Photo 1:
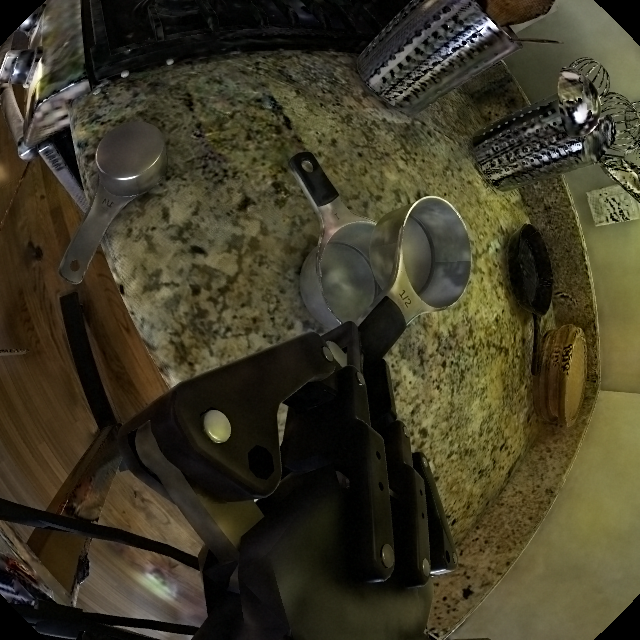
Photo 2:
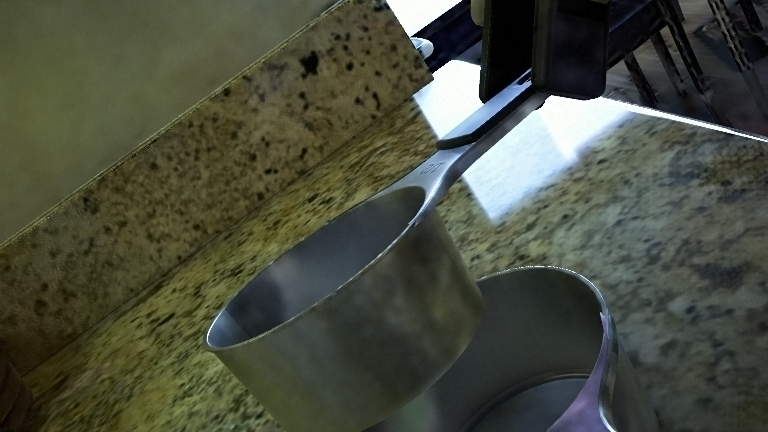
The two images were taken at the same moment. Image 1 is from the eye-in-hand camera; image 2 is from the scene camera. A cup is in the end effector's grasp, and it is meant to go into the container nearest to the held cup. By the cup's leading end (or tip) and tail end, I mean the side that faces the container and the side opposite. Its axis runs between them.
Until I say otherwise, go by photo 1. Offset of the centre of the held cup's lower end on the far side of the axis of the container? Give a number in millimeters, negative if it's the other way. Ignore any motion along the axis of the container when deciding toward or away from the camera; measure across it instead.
16.5

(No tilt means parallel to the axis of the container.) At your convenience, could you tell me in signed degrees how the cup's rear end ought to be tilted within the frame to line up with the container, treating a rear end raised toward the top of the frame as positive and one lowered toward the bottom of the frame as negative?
+8°

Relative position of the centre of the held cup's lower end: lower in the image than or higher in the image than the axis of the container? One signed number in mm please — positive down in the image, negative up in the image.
-8.6

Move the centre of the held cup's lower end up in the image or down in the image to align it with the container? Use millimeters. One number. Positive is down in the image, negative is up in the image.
8.6
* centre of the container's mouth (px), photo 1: [372, 276]
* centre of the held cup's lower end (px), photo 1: [403, 255]
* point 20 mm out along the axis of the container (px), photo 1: [389, 272]
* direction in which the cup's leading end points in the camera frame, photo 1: [-0.47, -0.11, 0.88]
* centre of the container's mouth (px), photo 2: [468, 365]
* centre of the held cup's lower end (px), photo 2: [385, 360]
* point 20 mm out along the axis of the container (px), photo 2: [433, 317]
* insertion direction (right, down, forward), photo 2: [0.54, 0.76, 0.36]
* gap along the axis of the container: 21.0 mm
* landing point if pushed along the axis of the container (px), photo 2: [425, 411]
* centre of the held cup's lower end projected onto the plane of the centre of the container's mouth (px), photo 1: [385, 261]

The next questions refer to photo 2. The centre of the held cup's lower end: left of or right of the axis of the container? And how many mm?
left, 18.0 mm
